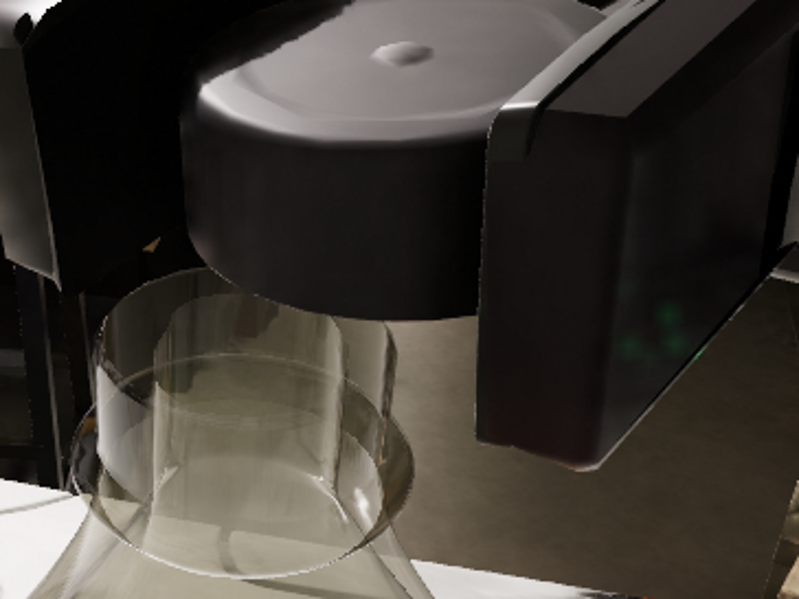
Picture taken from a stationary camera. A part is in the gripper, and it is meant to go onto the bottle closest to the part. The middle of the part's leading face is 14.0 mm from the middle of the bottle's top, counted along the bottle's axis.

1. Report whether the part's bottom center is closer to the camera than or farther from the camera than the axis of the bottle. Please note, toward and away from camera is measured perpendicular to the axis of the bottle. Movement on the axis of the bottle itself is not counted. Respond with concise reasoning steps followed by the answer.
Bottom at (400, 207), bottle at (242, 333)
Gap along the axis ≈ 14.0 mm
Pushed straight on, it lands at (384, 371)
Its miss has a component of 30.4 px closer to the camera
Scale that way ≈ 6.94 px/mm
Offset = 30.4 / 6.94 = 4.4 mm
So: Closer
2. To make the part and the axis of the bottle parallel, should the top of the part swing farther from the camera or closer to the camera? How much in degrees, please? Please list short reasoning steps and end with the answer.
If it were straight, the part would be seen about 63° from end-on
It's seen about 62° from end-on
Its top leans 63 - 62 = 1° closer to the camera, so its bottom points farther from the camera
So: Farther, 1°
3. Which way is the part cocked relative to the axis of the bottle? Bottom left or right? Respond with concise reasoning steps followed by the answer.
Bottom at (400, 207)
10 mm back along its center line: (402, 74)
If it were straight, that would be at (413, 73)
The difference has a component of 11.5 px left
At about 15.49 px/mm, that's 11.5 / 15.49 = 0.7 mm
Its top leans asin(0.7 / 10) = 4° that way, so its bottom points right
So: Right
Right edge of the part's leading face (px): (629, 200)
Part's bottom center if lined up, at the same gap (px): (246, 176)
